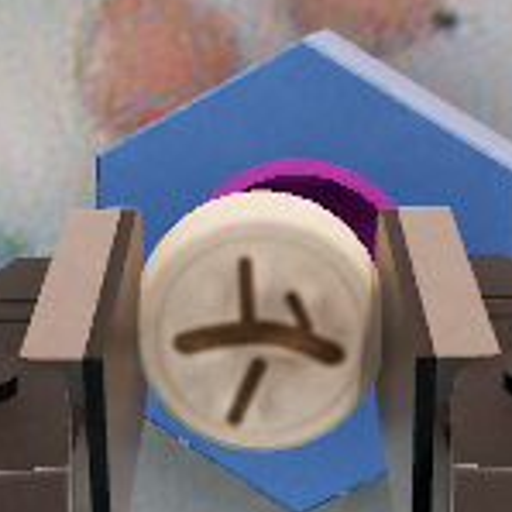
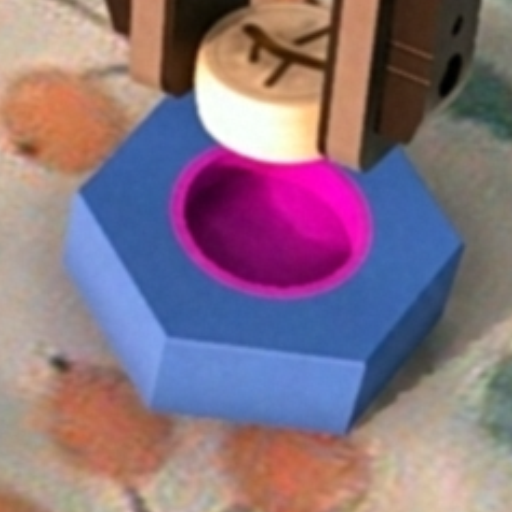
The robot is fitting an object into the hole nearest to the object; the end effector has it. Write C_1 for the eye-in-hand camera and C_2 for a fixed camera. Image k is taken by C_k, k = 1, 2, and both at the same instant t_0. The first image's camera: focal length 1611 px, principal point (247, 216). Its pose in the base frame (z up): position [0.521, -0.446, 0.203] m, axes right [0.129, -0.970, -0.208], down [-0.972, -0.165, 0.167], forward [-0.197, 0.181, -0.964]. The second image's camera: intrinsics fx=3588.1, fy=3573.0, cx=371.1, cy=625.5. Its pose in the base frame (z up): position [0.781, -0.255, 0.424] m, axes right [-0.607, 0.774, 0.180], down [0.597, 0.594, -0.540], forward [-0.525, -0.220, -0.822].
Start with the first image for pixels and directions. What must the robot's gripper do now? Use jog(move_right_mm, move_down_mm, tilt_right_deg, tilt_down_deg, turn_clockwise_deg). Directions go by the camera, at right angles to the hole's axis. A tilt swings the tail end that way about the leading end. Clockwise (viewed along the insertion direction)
jog(-0.7, 3.5, -11, -5, 0)
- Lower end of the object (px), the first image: (260, 305)
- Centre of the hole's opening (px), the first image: (299, 283)
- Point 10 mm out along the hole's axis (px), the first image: (284, 302)
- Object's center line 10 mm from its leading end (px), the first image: (259, 336)
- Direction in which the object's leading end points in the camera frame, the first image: [0.01, -0.25, 0.97]
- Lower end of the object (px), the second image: (284, 109)
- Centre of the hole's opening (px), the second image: (271, 217)
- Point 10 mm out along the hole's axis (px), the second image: (282, 173)
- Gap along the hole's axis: 26.8 mm
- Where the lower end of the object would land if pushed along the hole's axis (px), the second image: (255, 229)
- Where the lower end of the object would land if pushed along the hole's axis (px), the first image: (305, 255)
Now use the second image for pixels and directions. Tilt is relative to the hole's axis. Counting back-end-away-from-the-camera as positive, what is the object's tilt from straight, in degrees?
8.6 degrees
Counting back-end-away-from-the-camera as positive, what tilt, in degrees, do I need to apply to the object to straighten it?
-8.6 degrees
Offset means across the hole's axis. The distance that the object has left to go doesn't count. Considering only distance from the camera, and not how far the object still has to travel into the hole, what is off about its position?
It is too close to the camera
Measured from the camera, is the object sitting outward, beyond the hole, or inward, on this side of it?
Inward
